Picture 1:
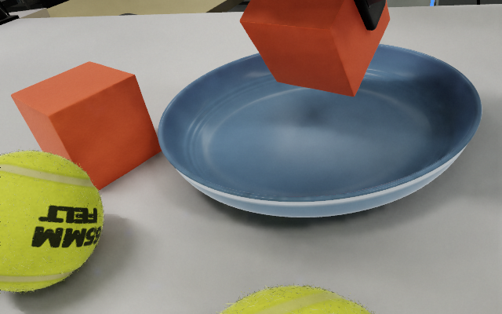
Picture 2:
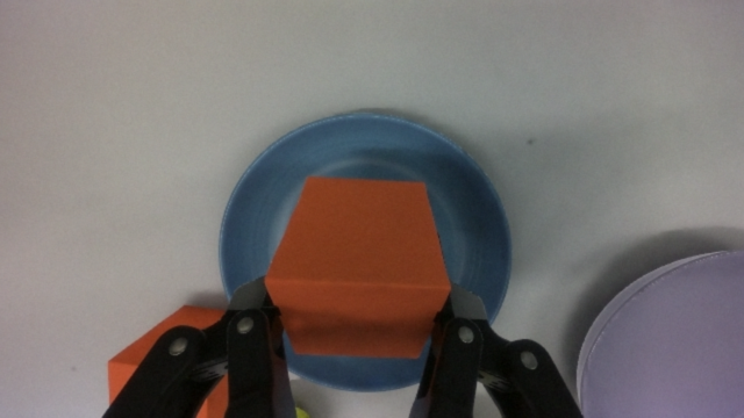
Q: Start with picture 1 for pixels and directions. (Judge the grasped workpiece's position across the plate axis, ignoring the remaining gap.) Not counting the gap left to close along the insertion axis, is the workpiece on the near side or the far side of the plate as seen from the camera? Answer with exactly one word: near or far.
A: far
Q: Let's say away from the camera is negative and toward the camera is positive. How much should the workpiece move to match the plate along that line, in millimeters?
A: +30.4 mm
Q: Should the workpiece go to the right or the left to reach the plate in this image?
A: The left
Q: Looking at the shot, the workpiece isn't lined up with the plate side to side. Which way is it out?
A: Right
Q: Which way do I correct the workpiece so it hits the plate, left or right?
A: left
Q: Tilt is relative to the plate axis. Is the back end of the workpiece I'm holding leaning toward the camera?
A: Yes.
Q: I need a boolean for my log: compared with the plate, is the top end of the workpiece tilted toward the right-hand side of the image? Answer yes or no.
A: no
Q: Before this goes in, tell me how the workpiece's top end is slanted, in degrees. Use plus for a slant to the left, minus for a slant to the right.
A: +14°
